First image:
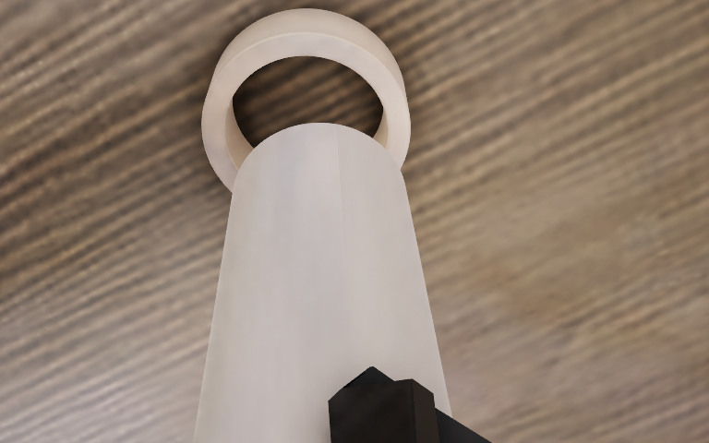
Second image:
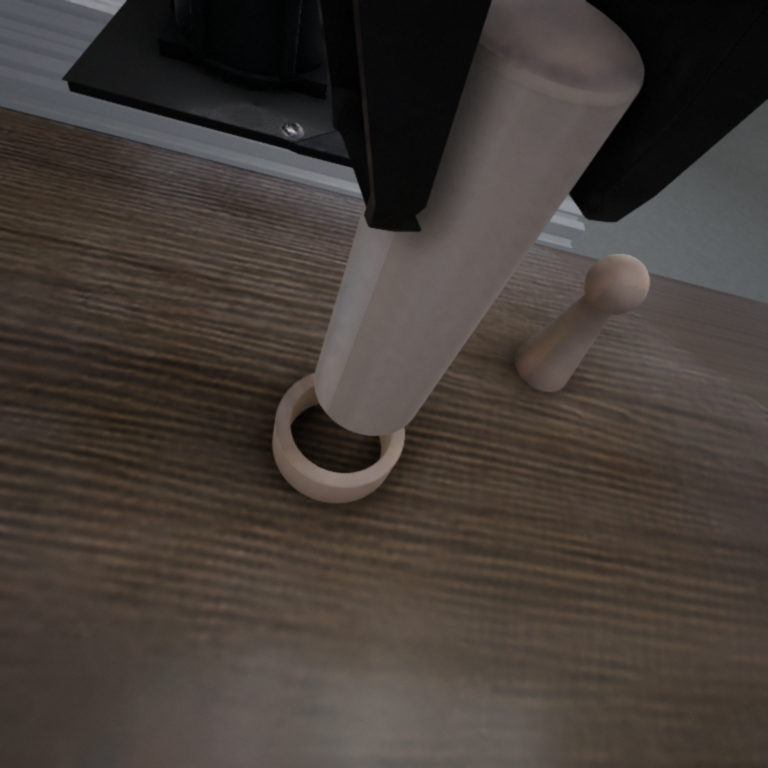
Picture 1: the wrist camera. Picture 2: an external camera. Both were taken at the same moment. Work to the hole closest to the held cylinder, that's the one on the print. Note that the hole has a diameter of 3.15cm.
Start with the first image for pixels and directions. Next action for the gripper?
Shift the held cylinder 3 mm left. Then push it straight in.
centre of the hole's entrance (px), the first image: (306, 134)
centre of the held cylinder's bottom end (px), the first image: (319, 201)
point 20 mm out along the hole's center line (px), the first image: (303, 184)
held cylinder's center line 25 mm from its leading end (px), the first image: (321, 287)
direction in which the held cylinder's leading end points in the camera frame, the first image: [-0.04, -0.52, 0.86]
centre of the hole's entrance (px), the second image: (342, 424)
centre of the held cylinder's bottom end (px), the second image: (368, 386)
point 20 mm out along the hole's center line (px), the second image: (354, 391)
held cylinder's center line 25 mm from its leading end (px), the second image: (394, 331)
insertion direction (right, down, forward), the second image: [-0.24, 0.52, 0.82]
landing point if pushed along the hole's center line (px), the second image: (350, 429)
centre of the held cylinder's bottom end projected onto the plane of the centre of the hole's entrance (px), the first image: (321, 133)

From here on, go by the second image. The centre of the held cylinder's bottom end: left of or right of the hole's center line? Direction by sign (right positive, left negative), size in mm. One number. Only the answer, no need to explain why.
3

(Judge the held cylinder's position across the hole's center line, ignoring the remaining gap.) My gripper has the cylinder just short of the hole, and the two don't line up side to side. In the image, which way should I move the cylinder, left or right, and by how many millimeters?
Left, 3 mm
